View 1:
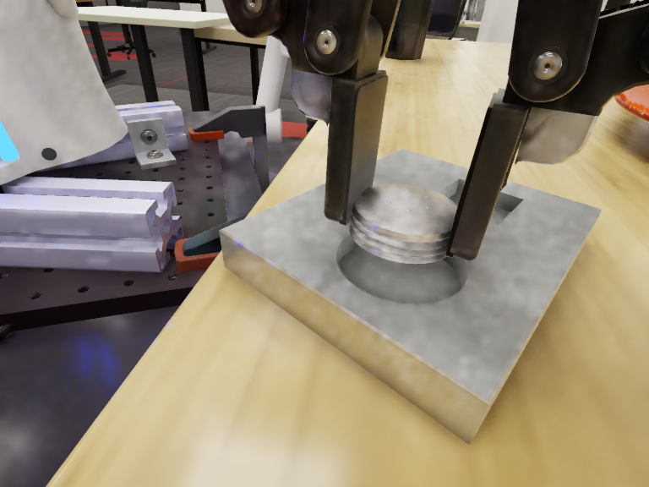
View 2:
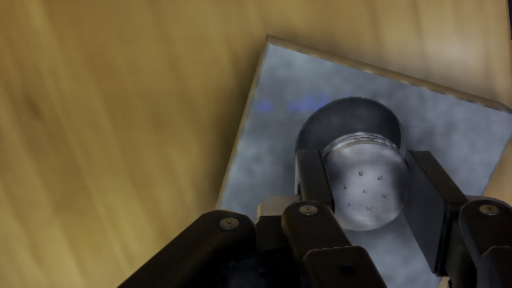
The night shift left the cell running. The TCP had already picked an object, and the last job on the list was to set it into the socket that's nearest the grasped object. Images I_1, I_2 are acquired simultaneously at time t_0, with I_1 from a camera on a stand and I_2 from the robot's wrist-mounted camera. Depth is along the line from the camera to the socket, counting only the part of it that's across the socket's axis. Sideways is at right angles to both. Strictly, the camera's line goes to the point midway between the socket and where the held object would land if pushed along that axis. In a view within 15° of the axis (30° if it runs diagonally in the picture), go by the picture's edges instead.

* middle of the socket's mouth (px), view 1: (400, 258)
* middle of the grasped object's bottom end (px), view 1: (401, 232)
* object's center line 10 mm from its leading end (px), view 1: (407, 201)
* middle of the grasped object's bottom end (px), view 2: (359, 176)
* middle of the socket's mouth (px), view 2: (350, 151)
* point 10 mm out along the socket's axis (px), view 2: (356, 163)
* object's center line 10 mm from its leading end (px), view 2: (365, 190)
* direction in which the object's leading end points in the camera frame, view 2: [0.00, -0.36, 0.93]
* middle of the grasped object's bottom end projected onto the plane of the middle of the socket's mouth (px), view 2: (356, 171)
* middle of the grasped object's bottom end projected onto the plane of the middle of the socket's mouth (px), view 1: (399, 243)
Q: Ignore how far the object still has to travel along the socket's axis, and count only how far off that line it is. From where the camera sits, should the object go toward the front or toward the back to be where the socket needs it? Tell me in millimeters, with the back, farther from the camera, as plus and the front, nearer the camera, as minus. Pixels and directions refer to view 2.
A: -7.6 mm
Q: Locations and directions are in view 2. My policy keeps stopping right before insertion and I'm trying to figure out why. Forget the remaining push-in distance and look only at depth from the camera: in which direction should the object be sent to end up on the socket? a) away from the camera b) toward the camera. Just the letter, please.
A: b
